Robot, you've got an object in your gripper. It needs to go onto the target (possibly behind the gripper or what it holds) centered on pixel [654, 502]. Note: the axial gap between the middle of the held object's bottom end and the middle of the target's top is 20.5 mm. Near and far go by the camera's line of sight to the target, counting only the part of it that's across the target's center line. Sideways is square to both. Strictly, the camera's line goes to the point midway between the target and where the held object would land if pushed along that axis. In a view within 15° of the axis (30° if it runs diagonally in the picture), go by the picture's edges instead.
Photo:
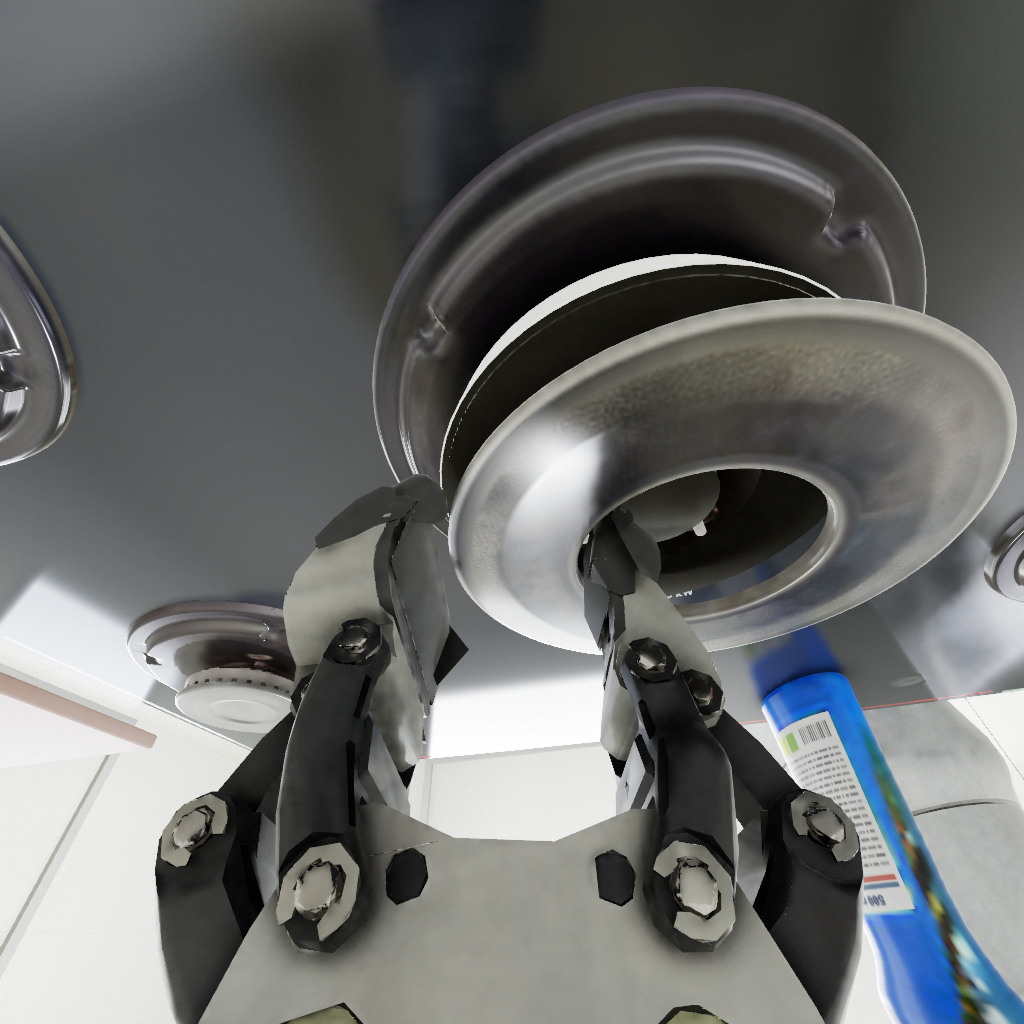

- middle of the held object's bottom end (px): (694, 545)
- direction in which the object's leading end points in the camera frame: [-0.01, -0.75, 0.66]
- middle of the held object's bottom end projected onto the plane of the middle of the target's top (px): (674, 494)
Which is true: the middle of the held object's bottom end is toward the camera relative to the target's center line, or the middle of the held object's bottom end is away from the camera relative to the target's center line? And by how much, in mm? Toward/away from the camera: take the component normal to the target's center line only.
toward, 0.5 mm
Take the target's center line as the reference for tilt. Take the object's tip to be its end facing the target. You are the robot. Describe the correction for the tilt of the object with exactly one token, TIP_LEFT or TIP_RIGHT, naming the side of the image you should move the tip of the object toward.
TIP_LEFT
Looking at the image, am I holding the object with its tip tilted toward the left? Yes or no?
No
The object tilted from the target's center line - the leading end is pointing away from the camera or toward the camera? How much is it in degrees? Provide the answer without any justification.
toward, 2°
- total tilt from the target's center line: 3°
